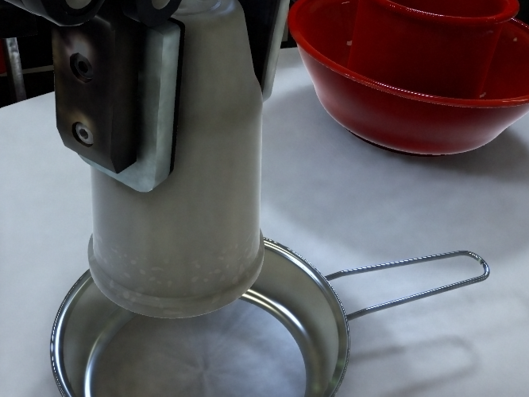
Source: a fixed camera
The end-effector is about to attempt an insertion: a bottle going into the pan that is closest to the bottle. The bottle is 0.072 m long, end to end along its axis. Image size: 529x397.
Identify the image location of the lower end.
[178, 254]

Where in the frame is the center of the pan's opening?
[206, 323]

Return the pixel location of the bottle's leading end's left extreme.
[90, 255]

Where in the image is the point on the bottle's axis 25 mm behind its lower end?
[177, 180]

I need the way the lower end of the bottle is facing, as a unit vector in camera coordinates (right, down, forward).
[-0.11, 0.81, 0.57]

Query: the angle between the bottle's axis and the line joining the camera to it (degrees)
47

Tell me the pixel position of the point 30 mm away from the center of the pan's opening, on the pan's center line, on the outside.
[209, 259]

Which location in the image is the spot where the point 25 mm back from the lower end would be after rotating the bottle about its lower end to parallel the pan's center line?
[179, 180]

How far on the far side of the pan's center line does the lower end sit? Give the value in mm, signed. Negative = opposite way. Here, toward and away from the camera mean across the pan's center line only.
-18.0

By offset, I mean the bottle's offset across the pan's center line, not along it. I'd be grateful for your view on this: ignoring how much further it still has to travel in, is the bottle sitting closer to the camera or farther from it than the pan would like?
closer

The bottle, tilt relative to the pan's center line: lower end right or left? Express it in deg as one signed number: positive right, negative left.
1

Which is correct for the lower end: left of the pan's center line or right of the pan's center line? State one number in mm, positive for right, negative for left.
-8.9

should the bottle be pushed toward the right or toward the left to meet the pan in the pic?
toward the right

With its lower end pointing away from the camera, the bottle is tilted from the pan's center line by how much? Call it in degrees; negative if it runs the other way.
0

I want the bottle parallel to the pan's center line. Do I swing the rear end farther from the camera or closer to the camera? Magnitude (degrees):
0°
